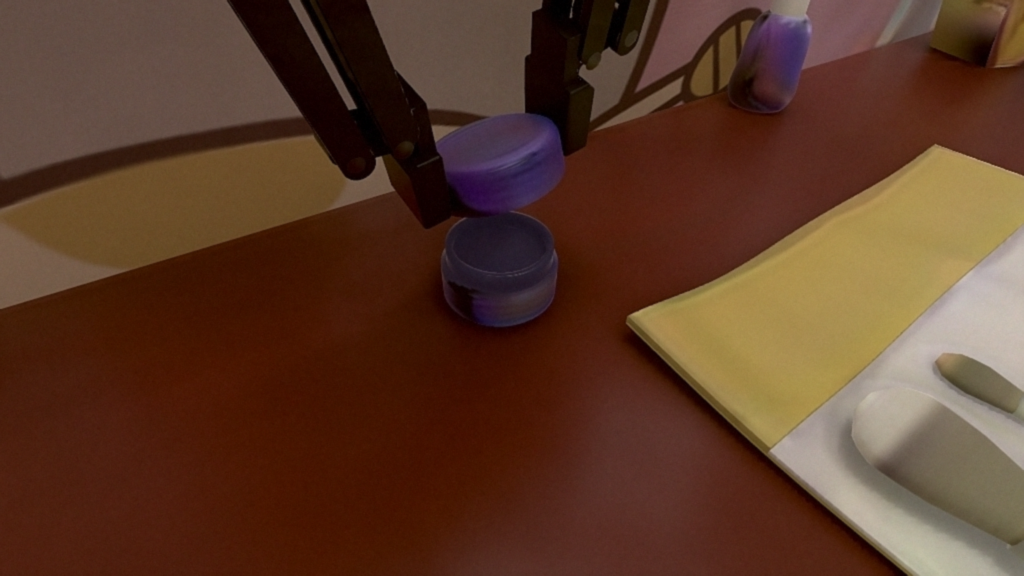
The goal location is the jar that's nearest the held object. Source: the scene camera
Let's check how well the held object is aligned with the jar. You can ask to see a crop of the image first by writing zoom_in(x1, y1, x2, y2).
zoom_in(350, 80, 610, 340)
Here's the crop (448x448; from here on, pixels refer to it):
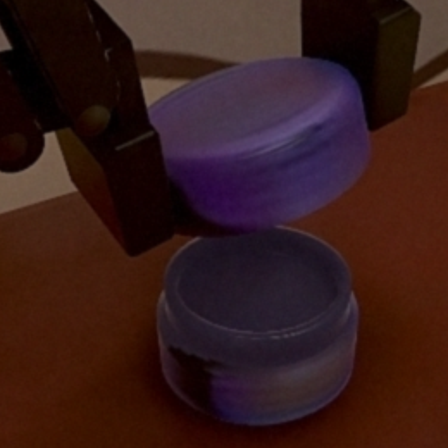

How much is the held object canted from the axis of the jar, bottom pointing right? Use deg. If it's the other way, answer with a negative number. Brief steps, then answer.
Bottom at [255, 172]
10 mm back along its center line: [237, 110]
If it were straight, that would be at [255, 110]
The difference has a component of 17.7 px left
At about 7.0 px/mm, that's 17.7 / 7.0 = 2.5 mm
Its top leans asin(2.5 / 10) = 14° that way, so its bottom points right
Final answer: +14

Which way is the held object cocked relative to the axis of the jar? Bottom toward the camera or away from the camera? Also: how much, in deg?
Toward, 4°

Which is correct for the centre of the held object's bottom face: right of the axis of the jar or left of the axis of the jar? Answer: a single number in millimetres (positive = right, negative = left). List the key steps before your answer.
Bottom at [255, 172], jar at [258, 277]
Gap along the axis ≈ 19.8 mm
Pushed straight on, it lands at [255, 277]
Its miss has a component of 2.4 px left
Scale that way ≈ 6.05 px/mm
Offset = 2.4 / 6.05 = 0.4 mm
Final answer: -0.4
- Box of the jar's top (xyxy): [163, 223, 351, 339]
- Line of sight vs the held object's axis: 64°
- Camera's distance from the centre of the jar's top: 14.7 cm
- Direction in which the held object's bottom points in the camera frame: [0.24, 0.76, 0.61]
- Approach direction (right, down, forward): [-0.02, 0.74, 0.68]
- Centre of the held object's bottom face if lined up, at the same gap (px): [258, 172]
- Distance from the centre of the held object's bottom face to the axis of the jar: 0.4 mm
